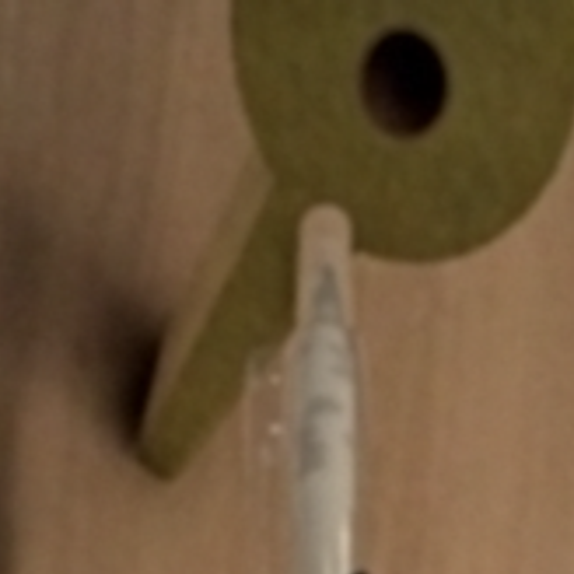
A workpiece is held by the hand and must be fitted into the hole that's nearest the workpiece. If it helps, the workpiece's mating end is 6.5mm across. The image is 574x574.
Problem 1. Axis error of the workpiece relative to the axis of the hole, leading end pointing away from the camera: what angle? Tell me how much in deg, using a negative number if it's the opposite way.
3

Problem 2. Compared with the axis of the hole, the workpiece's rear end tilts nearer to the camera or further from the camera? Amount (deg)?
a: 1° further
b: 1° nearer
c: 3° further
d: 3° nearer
d

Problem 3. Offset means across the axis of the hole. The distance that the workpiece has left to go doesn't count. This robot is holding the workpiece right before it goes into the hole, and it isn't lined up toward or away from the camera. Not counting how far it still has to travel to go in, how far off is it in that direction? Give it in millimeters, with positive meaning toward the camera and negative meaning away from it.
-9 mm

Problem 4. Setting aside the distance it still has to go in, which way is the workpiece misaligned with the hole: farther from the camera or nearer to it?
Farther

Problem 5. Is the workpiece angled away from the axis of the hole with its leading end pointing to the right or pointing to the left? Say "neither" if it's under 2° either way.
left

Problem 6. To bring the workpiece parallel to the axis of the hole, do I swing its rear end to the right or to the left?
left
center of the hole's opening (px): (404,85)
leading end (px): (325,228)
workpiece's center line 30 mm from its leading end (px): (324,473)
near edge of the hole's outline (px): (417,34)
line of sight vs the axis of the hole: 38°
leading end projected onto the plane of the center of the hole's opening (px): (341,158)
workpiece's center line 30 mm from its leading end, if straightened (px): (267,469)
